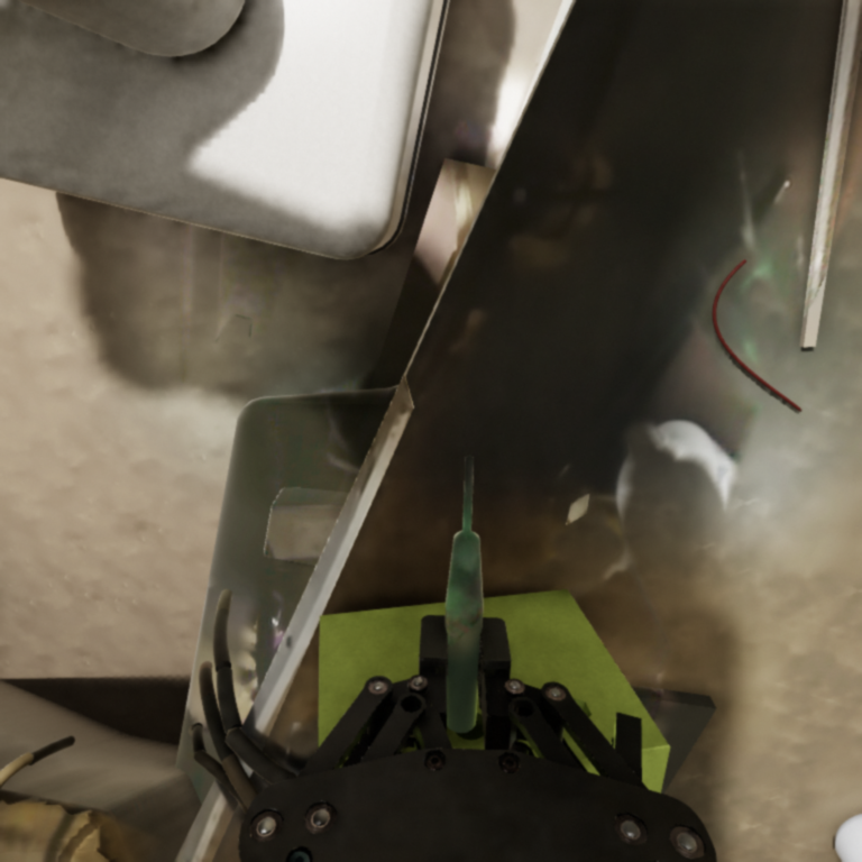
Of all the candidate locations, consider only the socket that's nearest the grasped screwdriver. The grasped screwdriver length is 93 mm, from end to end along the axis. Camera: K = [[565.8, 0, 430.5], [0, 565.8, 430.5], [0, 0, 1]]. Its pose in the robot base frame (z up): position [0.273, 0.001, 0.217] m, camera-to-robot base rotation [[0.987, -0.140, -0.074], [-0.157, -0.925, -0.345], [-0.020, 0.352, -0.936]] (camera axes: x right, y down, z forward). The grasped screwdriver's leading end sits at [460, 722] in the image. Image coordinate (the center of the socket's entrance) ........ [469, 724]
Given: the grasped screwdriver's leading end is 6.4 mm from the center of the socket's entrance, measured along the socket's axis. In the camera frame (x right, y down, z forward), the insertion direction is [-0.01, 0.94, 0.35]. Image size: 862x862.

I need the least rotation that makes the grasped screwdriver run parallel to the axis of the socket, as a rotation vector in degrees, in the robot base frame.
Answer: [0, 0, 0]

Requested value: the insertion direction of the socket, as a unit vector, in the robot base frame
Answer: [-0.16, -0.99, 0.00]

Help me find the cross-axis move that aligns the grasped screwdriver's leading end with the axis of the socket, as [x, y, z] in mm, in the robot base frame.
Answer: [3.4, -0.6, -4.8]

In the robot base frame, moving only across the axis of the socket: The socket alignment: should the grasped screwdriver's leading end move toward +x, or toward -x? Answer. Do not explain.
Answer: +x

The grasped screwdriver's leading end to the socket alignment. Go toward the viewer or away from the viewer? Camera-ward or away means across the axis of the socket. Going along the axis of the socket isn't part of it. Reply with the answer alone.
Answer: Away

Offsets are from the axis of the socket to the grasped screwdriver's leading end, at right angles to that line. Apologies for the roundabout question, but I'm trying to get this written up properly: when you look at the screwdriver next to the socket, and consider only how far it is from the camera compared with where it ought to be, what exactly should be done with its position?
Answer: Move it farther from the camera
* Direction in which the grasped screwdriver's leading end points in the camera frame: [-0.01, 0.94, 0.35]
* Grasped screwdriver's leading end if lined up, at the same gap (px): [470, 710]
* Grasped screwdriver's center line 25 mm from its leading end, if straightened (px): [462, 660]
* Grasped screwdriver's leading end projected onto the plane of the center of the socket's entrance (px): [459, 737]
